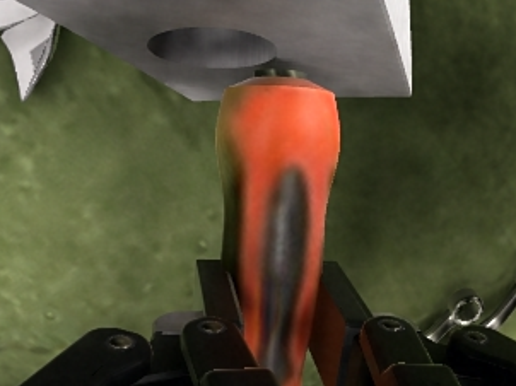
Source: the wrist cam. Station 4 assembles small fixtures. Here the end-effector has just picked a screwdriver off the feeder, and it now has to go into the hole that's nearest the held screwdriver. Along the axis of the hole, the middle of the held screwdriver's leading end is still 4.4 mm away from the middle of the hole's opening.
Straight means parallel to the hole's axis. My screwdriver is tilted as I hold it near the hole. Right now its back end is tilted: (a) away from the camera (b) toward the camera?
a

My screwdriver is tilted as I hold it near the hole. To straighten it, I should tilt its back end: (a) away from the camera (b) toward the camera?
b

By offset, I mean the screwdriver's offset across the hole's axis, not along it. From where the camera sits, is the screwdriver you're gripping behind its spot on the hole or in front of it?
Behind

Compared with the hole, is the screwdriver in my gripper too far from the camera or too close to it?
It's too far from the camera.

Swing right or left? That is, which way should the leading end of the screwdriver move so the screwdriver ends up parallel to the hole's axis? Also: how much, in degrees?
0°

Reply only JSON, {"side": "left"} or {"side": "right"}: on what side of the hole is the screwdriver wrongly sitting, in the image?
{"side": "right"}

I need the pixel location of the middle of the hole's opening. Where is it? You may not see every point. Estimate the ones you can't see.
[212, 49]

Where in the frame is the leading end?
[279, 73]

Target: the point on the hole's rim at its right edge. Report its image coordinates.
[277, 52]

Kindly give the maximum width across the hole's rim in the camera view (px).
131 px

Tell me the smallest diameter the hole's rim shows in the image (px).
41 px

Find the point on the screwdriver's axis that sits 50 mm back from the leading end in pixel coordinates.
[271, 265]

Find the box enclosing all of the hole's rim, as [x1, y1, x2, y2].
[147, 27, 277, 67]

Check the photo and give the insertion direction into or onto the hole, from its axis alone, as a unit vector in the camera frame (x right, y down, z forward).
[0.06, -1.00, 0.02]

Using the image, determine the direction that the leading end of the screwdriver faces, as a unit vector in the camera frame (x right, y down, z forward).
[0.03, -0.99, -0.13]

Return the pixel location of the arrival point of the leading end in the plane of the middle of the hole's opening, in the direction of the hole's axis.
[279, 56]
